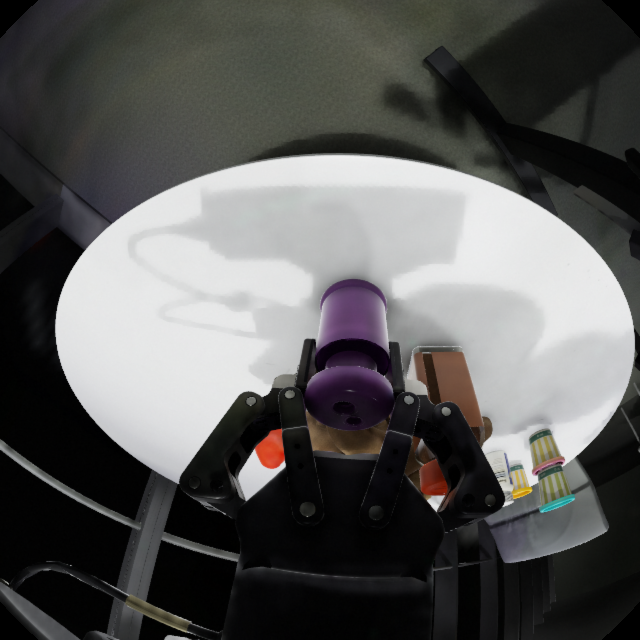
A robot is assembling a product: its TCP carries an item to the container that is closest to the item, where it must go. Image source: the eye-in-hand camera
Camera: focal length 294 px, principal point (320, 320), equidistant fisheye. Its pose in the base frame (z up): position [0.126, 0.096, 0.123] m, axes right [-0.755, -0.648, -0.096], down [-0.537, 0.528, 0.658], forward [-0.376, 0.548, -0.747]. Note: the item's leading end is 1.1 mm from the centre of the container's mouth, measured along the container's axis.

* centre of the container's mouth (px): (352, 365)
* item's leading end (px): (351, 368)
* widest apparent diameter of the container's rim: 70 px
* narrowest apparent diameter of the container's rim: 45 px
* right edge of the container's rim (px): (387, 365)
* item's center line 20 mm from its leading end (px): (349, 397)
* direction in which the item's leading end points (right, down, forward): [0.12, -0.63, 0.77]
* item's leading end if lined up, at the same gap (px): (352, 366)
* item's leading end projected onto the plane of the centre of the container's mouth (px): (351, 367)
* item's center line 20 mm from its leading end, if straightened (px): (350, 398)
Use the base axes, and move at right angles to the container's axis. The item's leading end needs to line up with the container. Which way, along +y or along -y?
-y
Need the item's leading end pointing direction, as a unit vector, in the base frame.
[-0.04, 0.01, -1.00]
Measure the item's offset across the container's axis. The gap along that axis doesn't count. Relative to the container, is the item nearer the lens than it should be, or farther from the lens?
Farther
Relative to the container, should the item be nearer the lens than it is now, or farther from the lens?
Nearer
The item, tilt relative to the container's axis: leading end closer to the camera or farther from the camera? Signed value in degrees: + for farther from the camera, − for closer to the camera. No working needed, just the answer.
2
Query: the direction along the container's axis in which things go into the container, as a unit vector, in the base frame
[0.00, 0.00, -1.00]
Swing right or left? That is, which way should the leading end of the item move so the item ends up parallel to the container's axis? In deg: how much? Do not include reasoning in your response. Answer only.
1° left
